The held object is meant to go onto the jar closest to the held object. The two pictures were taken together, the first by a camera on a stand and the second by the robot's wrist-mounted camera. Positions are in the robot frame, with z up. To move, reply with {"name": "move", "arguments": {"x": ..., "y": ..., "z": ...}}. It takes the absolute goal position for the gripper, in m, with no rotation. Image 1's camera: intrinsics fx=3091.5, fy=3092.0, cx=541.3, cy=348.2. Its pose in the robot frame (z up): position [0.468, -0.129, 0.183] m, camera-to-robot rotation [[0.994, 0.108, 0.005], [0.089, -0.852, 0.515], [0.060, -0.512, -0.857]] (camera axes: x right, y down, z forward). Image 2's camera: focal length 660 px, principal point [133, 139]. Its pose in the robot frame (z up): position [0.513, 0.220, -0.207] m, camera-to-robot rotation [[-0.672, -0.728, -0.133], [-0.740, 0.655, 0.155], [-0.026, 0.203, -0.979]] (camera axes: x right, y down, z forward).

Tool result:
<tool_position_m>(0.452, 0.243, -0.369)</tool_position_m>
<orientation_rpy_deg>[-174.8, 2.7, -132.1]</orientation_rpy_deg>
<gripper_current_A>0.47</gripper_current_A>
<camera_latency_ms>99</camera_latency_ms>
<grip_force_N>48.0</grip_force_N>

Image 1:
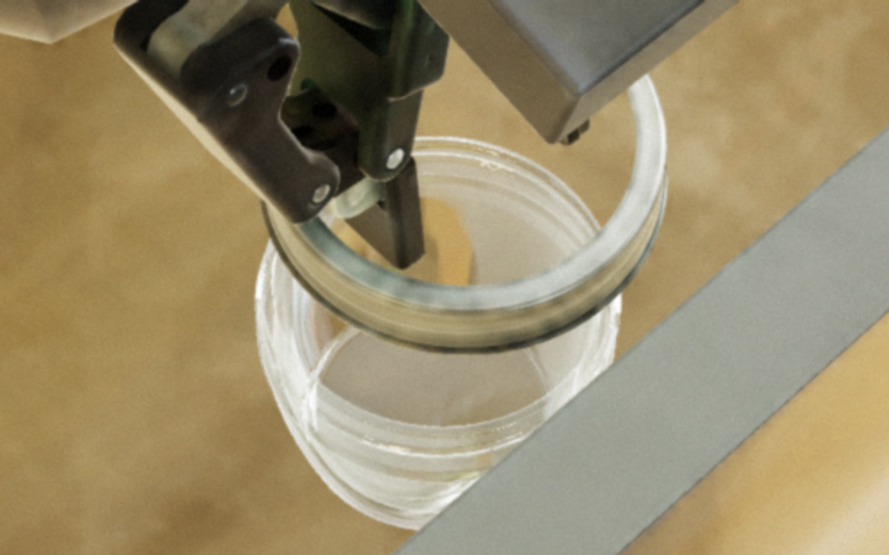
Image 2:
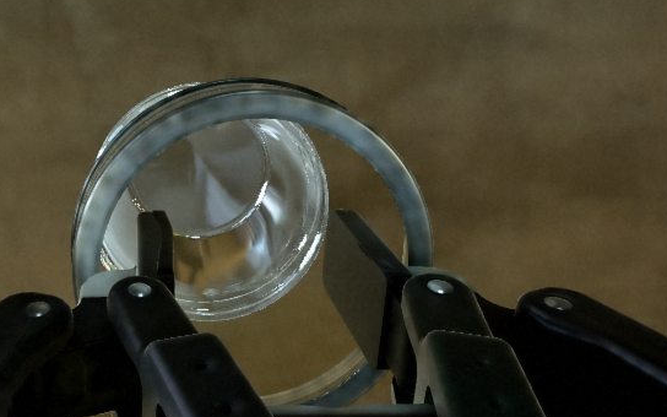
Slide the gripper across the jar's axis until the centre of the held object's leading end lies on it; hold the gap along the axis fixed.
{"name": "move", "arguments": {"x": 0.448, "y": 0.251, "z": -0.369}}
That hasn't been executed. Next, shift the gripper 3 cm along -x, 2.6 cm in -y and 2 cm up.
{"name": "move", "arguments": {"x": 0.422, "y": 0.217, "z": -0.349}}
